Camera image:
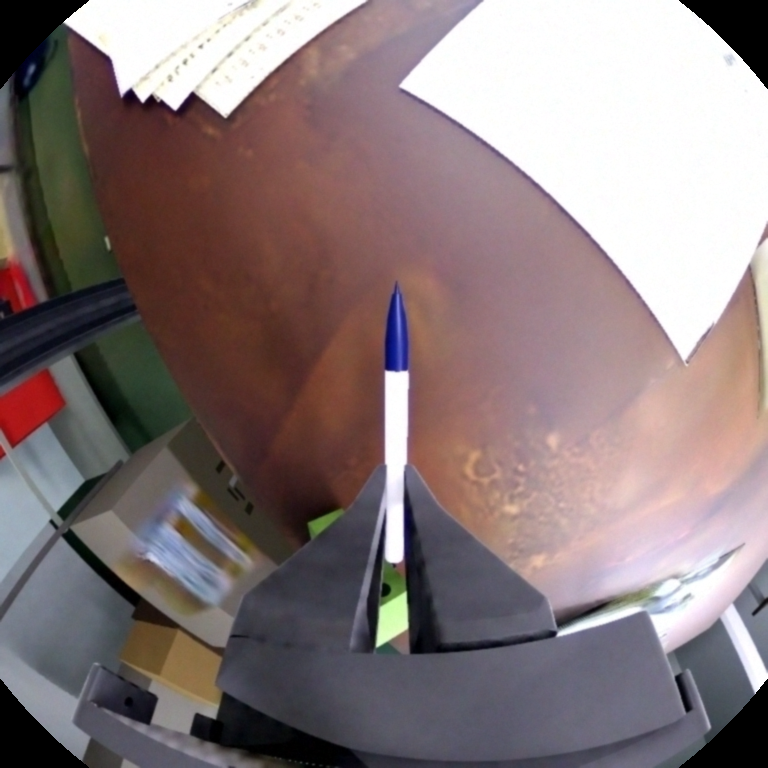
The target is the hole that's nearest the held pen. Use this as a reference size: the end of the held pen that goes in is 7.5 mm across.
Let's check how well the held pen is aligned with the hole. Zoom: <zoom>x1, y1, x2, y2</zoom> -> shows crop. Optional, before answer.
<zoom>300, 480, 450, 630</zoom>
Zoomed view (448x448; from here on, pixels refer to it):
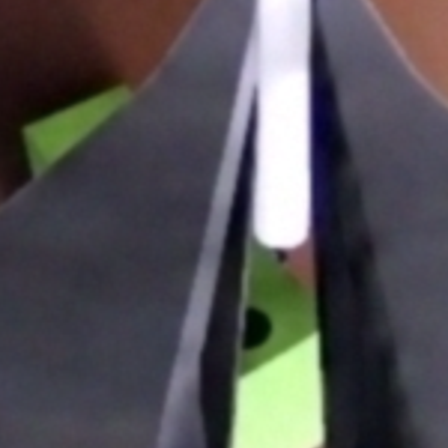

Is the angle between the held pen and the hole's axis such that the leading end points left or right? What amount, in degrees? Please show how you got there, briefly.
Leading end at (280, 229)
30 mm back along its center line: (284, 59)
If it were straight, that would be at (283, 88)
The difference has a component of 1.1 px right
At about 8.18 px/mm, that's 1.1 / 8.18 = 0.1 mm
Its back end leans asin(0.1 / 30) = 0° that way
Final answer: 0°

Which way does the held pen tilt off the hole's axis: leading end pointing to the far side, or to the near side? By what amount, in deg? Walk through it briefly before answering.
Leading end at (280, 229)
30 mm back along its center line: (284, 59)
If it were straight, that would be at (283, 88)
The difference has a component of 31.7 px to the far side
At about 5.73 px/mm, that's 31.7 / 5.73 = 5.5 mm
Its back end leans asin(5.5 / 30) = 11° that way, so its leading end points to the near side
Final answer: 11° to the near side

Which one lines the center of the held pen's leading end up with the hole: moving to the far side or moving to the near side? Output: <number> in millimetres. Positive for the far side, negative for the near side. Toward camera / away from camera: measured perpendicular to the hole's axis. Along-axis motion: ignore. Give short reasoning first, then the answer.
Leading end at (280, 229), hole at (245, 327)
Gap along the axis ≈ 29.2 mm
Pushed straight in, it lands at (278, 328)
Its miss has a component of 1.2 px to the near side
Scale that way ≈ 5.08 px/mm
Offset = 1.2 / 5.08 = 0.2 mm
Final answer: 0.2
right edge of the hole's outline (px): (272, 327)
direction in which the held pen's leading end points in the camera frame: [0.00, 0.97, 0.25]
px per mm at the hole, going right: 6.2
